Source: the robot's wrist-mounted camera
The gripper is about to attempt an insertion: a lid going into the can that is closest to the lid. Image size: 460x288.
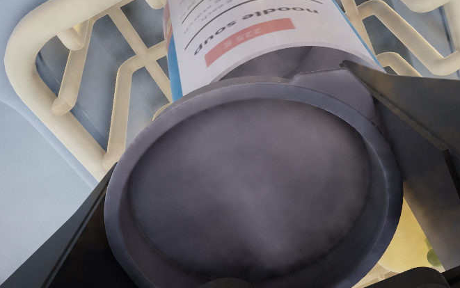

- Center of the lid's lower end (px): [251, 188]
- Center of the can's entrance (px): [293, 143]
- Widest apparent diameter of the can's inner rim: 222 px
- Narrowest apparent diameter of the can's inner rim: 169 px
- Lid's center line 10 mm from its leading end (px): [256, 214]
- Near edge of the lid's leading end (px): [214, 82]
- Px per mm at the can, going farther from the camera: 2.8
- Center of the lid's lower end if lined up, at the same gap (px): [310, 190]
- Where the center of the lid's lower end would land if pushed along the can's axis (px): [239, 140]
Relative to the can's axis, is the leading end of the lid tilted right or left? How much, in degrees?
Right, 2°
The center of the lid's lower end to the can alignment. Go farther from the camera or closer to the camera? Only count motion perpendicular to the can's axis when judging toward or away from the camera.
Farther
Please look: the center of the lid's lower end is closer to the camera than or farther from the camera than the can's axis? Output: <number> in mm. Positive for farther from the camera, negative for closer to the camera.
-6.6
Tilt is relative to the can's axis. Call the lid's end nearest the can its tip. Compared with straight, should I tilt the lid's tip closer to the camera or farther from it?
Closer to the camera.
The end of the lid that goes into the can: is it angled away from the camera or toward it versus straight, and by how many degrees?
Away from the camera, 7°
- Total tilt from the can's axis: 7°
